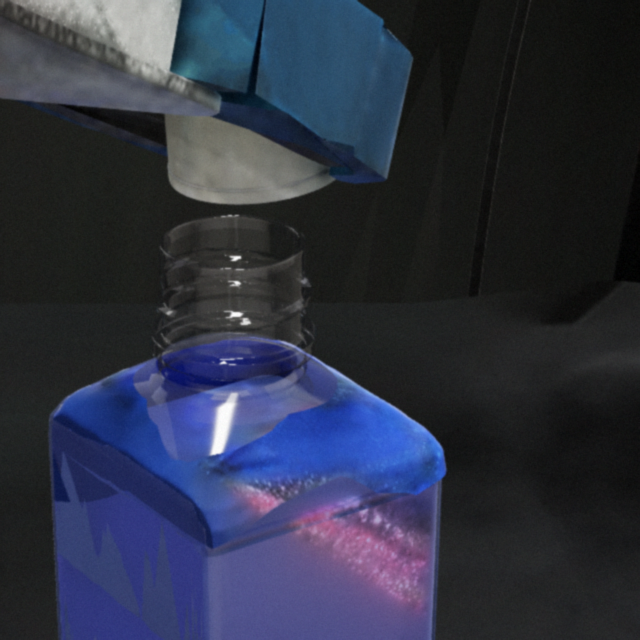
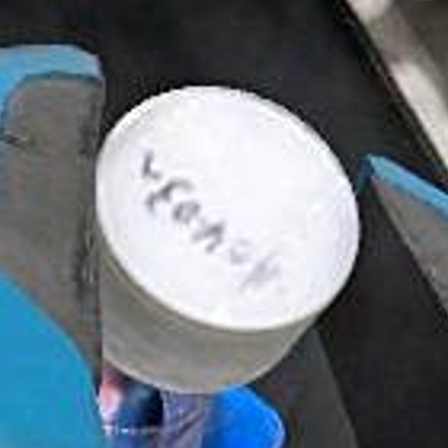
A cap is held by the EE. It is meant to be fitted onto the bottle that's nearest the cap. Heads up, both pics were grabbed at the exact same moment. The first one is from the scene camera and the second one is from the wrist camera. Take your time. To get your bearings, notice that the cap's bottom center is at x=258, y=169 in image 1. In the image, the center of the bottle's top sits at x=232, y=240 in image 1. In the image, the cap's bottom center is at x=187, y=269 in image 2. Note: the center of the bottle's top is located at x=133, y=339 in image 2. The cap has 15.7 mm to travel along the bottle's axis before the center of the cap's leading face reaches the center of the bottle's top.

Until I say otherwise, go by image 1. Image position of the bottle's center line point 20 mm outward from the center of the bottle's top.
x=231, y=157
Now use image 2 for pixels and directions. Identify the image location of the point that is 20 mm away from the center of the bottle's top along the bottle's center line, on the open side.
x=172, y=288
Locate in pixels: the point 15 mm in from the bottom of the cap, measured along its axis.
x=214, y=227
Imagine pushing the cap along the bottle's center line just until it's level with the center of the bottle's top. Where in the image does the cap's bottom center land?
x=157, y=310
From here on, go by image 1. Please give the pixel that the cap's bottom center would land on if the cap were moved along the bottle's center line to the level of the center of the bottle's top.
x=258, y=233
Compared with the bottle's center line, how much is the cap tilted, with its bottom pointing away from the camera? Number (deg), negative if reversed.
1
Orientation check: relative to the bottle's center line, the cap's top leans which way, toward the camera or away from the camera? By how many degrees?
1 degree toward
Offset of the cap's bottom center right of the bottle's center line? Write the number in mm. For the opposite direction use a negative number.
6.0
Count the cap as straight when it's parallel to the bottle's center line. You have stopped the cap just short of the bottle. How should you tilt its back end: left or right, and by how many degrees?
Right, 5°
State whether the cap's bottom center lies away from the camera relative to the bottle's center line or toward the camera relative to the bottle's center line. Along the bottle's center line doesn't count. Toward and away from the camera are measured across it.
away
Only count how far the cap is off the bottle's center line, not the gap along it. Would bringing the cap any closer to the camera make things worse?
No
